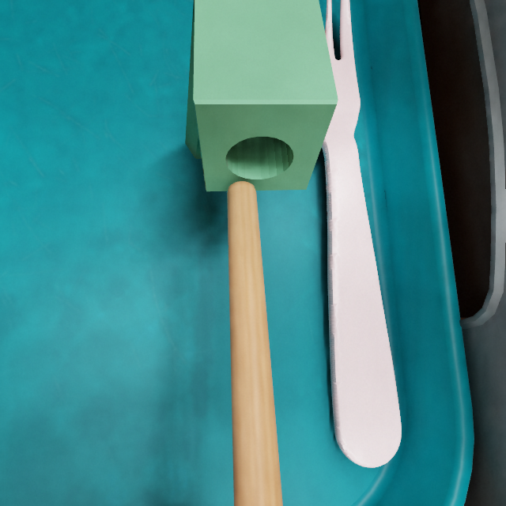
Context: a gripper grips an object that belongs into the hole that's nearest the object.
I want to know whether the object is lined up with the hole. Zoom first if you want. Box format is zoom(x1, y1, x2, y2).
zoom(100, 70, 380, 350)
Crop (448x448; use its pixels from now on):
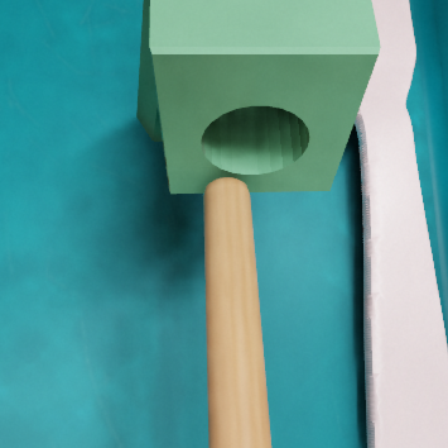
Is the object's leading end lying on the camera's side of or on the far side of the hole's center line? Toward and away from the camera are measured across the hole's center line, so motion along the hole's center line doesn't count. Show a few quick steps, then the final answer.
Leading end at (226, 186), hole at (255, 143)
Gap along the axis ≈ 1.2 mm
Pushed straight in, it lands at (225, 176)
Its miss has a component of 31.5 px away from the camera
Scale that way ≈ 5.71 px/mm
Offset = 31.5 / 5.71 = 5.5 mm
=> far side
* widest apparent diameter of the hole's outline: 109 px
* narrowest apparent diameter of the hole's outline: 69 px
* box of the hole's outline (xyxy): [201, 105, 309, 174]
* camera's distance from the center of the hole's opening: 5.6 cm
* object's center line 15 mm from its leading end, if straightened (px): (232, 316)
